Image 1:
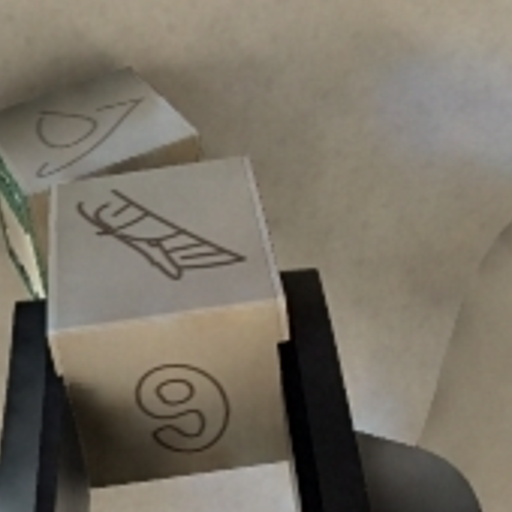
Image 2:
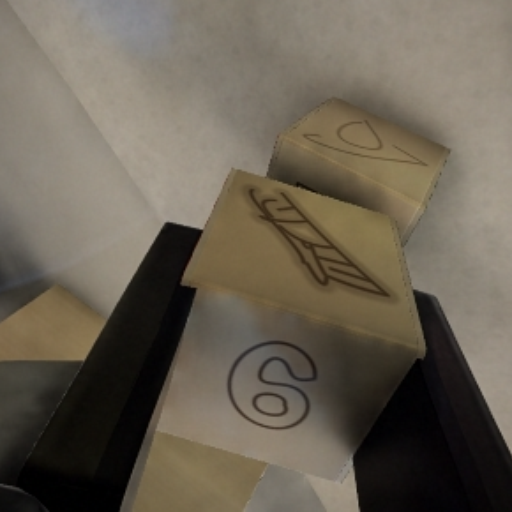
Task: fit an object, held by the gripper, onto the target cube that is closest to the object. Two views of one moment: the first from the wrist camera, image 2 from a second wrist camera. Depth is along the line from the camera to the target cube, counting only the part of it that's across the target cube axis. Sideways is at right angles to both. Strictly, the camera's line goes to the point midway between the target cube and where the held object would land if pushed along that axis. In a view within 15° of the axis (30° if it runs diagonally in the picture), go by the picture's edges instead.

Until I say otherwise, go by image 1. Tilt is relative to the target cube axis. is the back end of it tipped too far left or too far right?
left
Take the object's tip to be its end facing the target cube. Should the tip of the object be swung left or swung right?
It should be swung left.
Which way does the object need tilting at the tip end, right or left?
Left
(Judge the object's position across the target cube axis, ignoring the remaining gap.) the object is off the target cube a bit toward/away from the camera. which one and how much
toward, 2.0 mm
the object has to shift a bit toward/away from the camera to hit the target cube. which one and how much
away, 2.0 mm
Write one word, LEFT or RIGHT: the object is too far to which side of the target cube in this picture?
RIGHT
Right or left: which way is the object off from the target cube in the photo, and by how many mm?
Right, 3.7 mm
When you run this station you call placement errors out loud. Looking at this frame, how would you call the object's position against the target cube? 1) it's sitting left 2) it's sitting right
2
